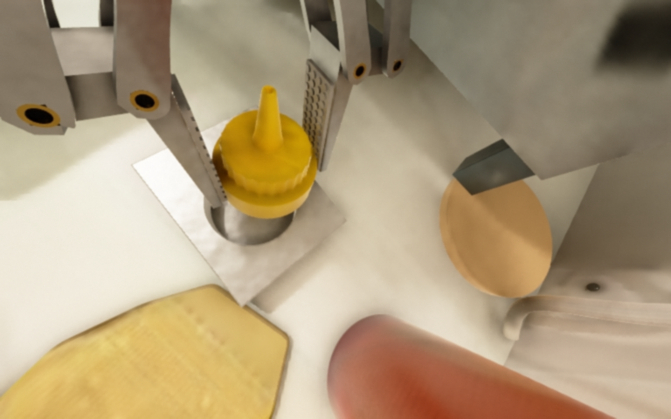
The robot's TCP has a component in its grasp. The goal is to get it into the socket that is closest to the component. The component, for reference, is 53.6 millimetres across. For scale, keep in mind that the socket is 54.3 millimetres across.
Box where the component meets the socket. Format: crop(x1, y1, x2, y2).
crop(80, 0, 360, 280)
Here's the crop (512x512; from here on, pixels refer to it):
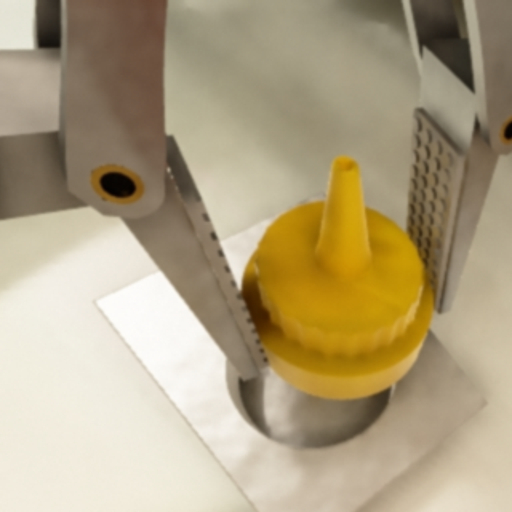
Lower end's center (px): (343, 324)
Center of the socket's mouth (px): (315, 367)
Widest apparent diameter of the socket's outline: 172 px
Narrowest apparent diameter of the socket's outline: 156 px
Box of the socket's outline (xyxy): [225, 292, 396, 448]
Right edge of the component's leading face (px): (420, 318)
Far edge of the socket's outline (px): (305, 292)
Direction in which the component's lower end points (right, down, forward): [-0.28, 0.35, 0.89]
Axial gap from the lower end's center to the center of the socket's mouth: 6.4 mm
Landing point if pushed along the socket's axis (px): (343, 330)
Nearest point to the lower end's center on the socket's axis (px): (314, 362)
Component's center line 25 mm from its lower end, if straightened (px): (341, 292)

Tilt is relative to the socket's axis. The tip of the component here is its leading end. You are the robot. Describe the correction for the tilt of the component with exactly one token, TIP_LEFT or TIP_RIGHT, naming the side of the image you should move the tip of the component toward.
TIP_RIGHT

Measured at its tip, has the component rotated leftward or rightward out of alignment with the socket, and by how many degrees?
Leftward, 2°

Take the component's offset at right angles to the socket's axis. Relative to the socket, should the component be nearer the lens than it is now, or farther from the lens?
Nearer

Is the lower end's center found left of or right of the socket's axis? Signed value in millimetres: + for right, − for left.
10.6

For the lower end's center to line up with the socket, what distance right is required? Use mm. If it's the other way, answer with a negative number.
-10.6

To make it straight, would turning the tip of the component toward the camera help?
No
